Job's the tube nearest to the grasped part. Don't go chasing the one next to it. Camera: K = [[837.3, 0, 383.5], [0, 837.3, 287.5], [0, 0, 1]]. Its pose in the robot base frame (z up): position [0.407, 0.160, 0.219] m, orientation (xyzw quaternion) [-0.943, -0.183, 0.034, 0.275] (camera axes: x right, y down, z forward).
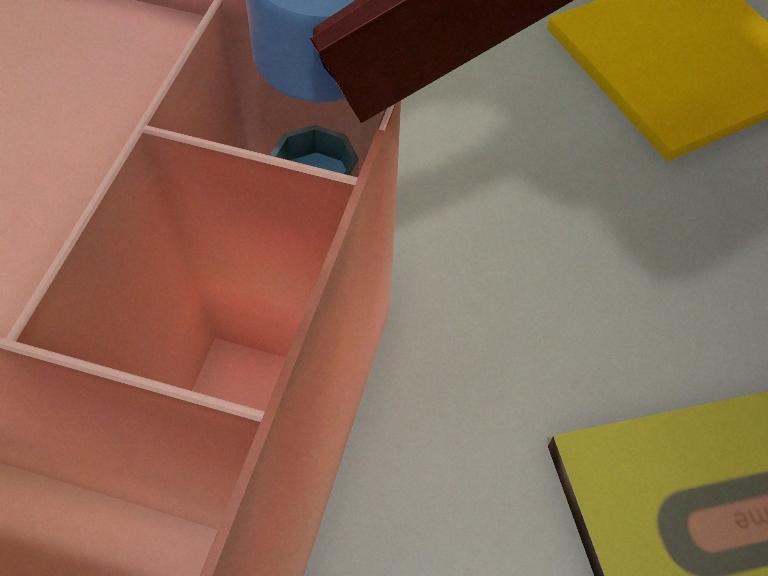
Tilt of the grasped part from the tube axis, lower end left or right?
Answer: left
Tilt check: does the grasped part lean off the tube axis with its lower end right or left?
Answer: left
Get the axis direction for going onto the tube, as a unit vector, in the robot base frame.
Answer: [0.00, 0.00, -1.00]
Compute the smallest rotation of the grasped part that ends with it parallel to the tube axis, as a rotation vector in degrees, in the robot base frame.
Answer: [3, -2, 0]
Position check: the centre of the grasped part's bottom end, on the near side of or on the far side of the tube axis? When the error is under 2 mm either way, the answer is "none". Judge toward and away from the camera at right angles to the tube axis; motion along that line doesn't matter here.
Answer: none
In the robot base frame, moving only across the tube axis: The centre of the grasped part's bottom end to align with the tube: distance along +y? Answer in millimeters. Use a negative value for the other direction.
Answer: -1
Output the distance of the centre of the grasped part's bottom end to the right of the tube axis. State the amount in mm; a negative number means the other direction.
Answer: 2
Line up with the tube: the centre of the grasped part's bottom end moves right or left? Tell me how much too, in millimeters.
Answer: left, 2 mm
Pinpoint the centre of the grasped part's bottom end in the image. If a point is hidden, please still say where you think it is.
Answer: (317, 61)
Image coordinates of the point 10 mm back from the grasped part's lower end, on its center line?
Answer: (318, 20)
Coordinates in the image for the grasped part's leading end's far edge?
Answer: (315, 20)
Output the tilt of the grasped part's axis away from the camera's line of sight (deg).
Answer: 50°
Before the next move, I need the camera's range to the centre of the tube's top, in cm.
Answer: 19.7 cm
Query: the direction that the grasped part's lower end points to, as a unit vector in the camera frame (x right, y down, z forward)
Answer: [-0.09, 0.56, 0.82]
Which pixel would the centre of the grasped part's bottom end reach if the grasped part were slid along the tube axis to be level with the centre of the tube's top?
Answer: (321, 155)
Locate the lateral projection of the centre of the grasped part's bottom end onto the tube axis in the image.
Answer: (308, 63)
